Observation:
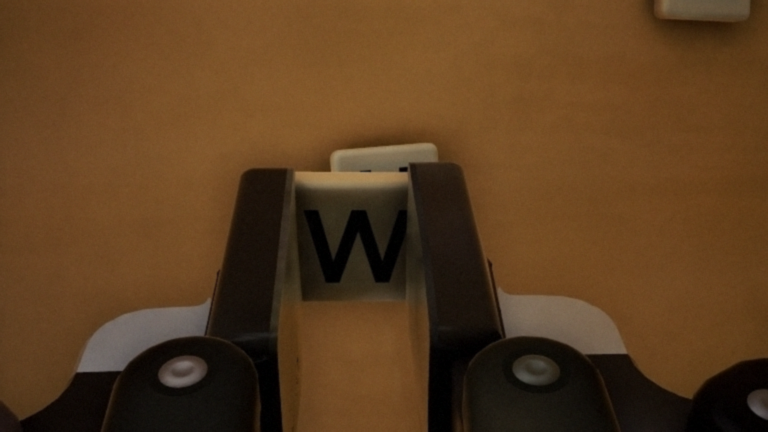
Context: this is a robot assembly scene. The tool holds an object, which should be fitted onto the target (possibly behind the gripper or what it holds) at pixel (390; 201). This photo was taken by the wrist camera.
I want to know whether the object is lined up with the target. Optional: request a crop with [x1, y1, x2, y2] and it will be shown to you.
[150, 22, 560, 432]
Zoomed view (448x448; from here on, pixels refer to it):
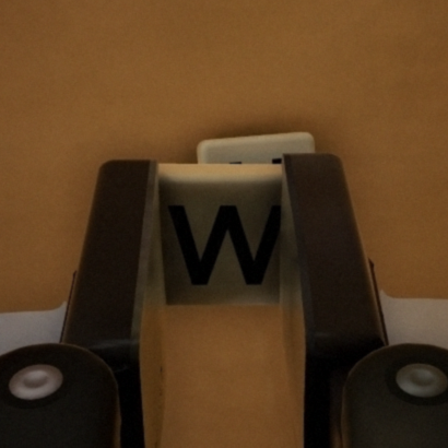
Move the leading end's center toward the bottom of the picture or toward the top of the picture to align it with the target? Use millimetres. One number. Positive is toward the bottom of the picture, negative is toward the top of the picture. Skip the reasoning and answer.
-1
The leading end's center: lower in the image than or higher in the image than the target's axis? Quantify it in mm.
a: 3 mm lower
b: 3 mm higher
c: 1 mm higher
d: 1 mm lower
d
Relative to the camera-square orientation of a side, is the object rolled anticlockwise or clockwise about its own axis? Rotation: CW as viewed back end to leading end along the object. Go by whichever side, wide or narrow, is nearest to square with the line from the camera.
Clockwise
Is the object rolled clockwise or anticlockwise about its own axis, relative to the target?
Clockwise
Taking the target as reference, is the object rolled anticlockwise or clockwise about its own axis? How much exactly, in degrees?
Clockwise, 2.2 degrees
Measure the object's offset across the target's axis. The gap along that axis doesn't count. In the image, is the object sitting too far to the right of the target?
No
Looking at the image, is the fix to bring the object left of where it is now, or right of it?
The fix is to bring it right.
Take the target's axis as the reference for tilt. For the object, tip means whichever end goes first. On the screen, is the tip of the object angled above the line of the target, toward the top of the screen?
Yes
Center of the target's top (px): [262, 195]
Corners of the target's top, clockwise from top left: [199, 140], [316, 131], [323, 248], [208, 260]
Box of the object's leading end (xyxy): [147, 160, 302, 290]
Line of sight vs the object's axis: 29.6 degrees
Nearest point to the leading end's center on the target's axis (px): [318, 214]
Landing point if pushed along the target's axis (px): [184, 206]
